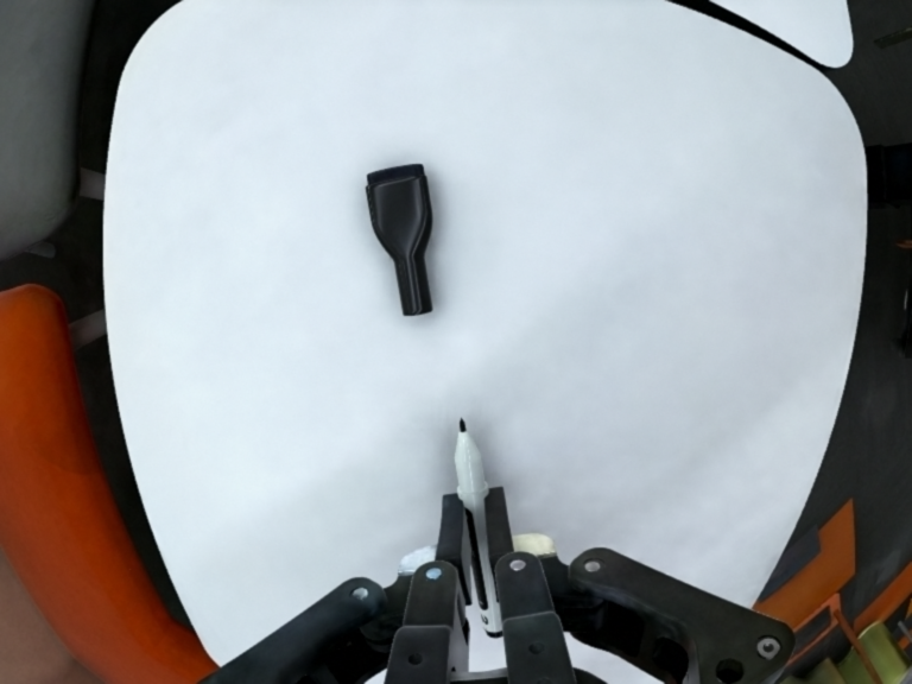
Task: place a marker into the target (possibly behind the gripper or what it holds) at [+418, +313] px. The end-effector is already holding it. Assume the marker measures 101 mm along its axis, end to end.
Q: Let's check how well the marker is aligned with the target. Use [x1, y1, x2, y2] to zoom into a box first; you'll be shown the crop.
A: [350, 280, 570, 500]
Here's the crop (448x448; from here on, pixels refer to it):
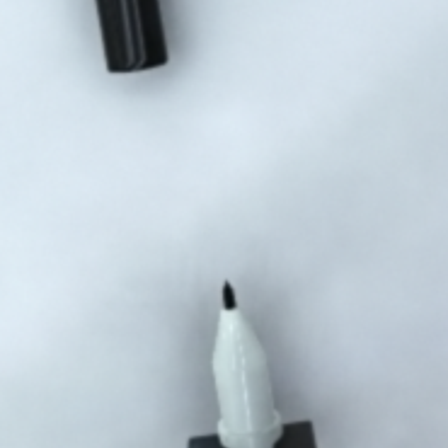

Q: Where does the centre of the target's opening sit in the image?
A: (138, 66)

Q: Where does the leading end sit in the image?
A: (225, 278)

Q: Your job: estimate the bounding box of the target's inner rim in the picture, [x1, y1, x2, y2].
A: [111, 61, 165, 72]

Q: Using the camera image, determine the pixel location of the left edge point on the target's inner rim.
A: (111, 71)

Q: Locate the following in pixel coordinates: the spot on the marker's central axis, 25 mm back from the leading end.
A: (248, 417)

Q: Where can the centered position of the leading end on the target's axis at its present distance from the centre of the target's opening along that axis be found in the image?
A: (173, 263)

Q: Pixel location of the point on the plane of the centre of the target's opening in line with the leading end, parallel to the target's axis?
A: (191, 67)

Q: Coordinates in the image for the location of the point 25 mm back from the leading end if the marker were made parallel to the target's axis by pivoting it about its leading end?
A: (247, 411)

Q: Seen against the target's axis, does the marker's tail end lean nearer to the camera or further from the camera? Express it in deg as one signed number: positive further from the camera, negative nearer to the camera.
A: -5

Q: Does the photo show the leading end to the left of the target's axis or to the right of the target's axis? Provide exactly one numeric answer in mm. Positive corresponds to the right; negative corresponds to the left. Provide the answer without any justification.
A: 8.0

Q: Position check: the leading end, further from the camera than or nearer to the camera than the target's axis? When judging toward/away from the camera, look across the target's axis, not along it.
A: nearer
